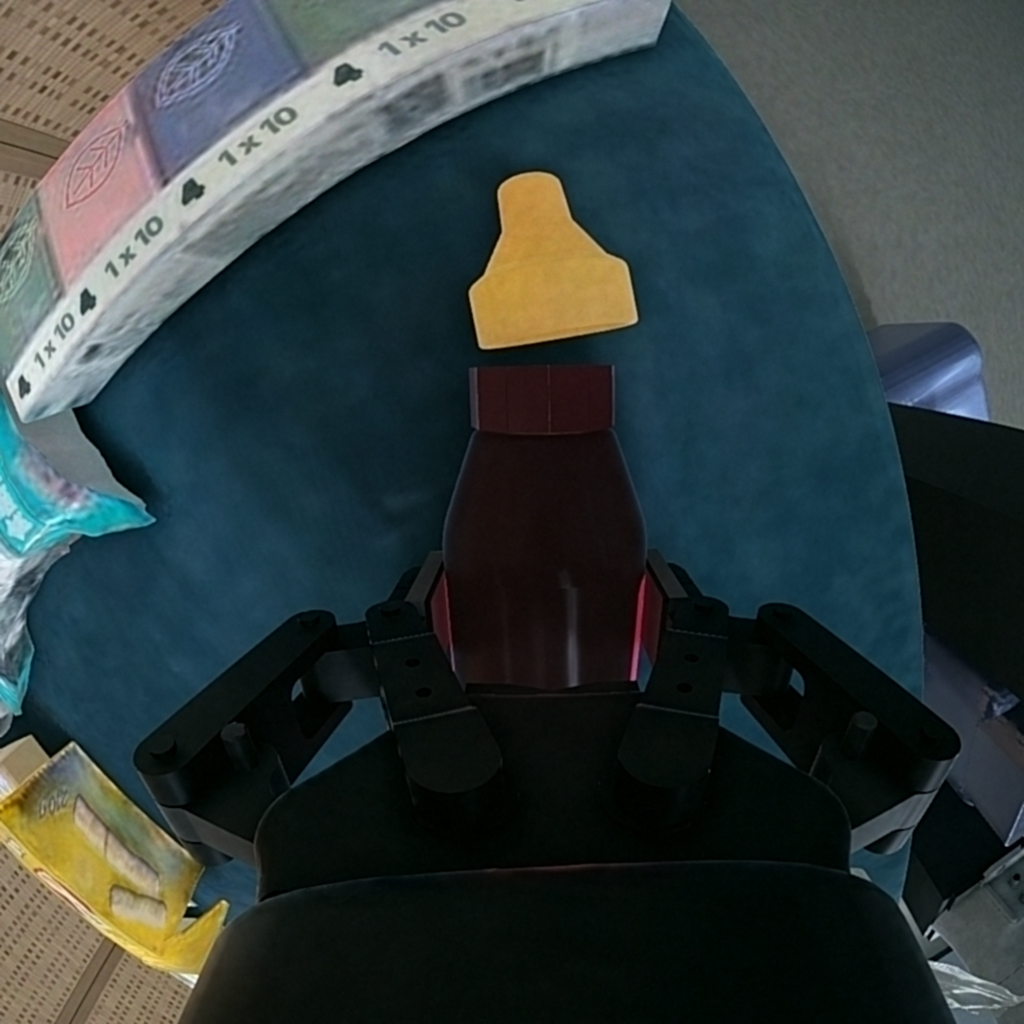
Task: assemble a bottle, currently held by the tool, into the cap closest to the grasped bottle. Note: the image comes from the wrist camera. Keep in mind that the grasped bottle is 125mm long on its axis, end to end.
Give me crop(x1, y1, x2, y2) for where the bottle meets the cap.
crop(280, 290, 770, 780)
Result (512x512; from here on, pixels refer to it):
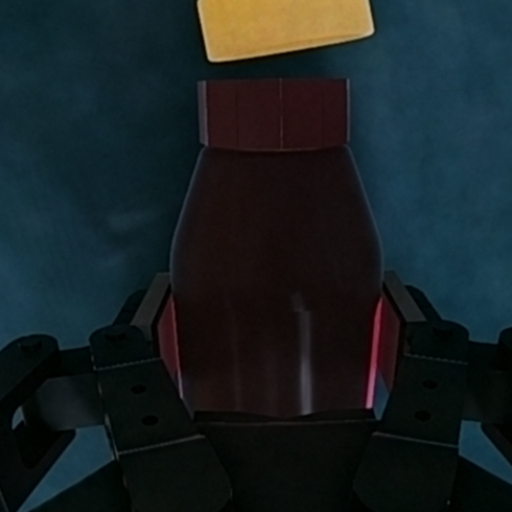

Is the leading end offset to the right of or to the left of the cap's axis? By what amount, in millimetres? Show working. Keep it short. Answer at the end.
Leading end at [274, 78], cap at [291, 46]
Gap along the axis ≈ 7.5 mm
Pushed straight in, it lands at [268, 49]
Its miss has a component of 22.9 px left
Scale that way ≈ 4.0 px/mm
Offset = 22.9 / 4.0 = 5.7 mm
Answer: left, 5.7 mm

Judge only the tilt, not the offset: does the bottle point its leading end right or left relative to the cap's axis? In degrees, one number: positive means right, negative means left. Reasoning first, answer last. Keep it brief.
Leading end at [274, 78]
50 mm back along its center line: [276, 272]
If it were straight, that would be at [306, 269]
The difference has a component of 30.1 px left
At about 3.77 px/mm, that's 30.1 / 3.77 = 8.0 mm
Its tail end leans asin(8.0 / 50) = 9° that way, so its leading end points right
Answer: +9

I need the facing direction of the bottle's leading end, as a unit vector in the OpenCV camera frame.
[-0.03, -0.96, -0.28]

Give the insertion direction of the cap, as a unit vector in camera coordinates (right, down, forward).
[-0.19, -0.94, -0.27]

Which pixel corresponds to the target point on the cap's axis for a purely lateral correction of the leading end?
[296, 75]

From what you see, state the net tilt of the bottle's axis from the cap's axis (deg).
9°
